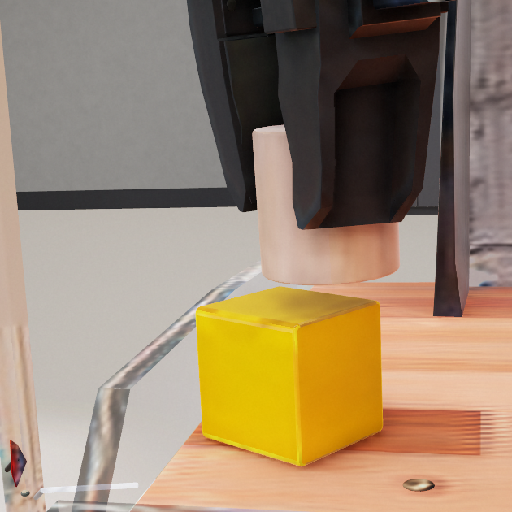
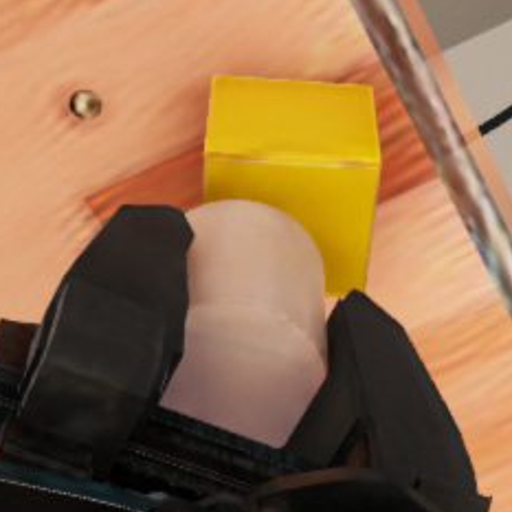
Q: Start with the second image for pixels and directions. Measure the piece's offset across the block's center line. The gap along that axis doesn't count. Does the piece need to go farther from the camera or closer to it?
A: Closer to the camera, by 4.9 mm.
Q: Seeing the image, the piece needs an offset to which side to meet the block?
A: The right
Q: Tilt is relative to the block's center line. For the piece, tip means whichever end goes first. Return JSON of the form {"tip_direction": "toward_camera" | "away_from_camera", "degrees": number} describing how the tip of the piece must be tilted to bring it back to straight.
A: {"tip_direction": "toward_camera", "degrees": 2}
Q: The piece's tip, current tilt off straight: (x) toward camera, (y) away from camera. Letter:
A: y
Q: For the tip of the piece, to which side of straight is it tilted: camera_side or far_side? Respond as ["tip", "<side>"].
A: ["tip", "far_side"]
